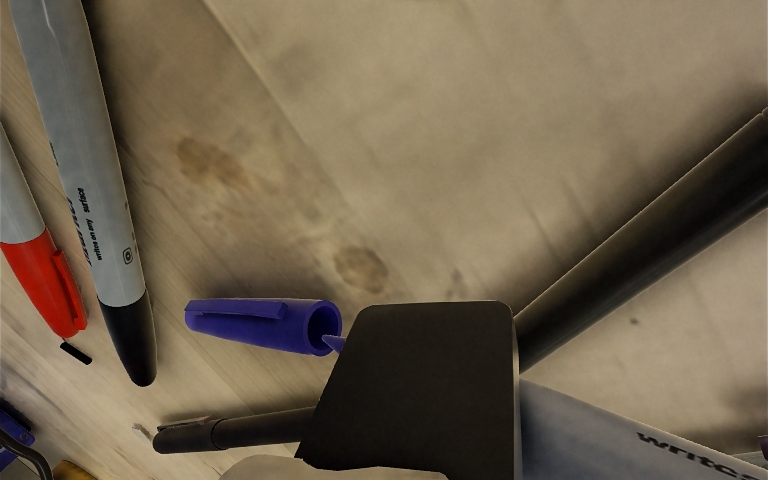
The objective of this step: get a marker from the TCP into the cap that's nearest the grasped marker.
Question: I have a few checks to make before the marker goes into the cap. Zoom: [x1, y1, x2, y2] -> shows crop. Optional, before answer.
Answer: [190, 250, 360, 420]
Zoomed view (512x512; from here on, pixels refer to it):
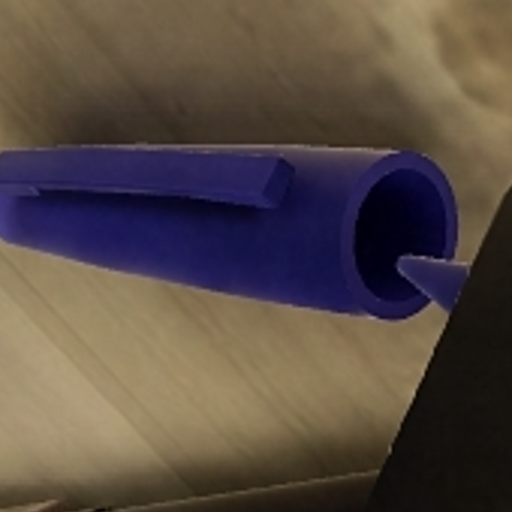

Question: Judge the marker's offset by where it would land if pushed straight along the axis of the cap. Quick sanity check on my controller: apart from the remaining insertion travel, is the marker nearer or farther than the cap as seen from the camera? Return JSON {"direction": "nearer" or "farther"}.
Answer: {"direction": "nearer"}

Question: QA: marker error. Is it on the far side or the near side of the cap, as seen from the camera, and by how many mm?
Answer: Near side, 9.4 mm

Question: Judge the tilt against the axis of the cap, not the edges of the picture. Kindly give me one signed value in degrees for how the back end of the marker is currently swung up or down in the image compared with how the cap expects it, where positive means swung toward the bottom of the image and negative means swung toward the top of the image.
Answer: +12°

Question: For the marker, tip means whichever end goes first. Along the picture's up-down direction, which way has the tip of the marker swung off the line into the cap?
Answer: Upward

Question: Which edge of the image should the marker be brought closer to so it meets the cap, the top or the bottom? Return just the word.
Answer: top

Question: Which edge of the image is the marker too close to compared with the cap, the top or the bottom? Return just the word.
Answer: bottom
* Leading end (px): (401, 262)
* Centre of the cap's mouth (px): (402, 235)
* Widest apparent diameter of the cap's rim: 135 px
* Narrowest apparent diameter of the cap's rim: 92 px
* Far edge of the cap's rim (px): (446, 240)
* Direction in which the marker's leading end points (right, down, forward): [-0.73, -0.13, 0.67]
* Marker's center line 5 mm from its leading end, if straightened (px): (464, 270)
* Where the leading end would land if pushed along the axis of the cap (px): (297, 250)
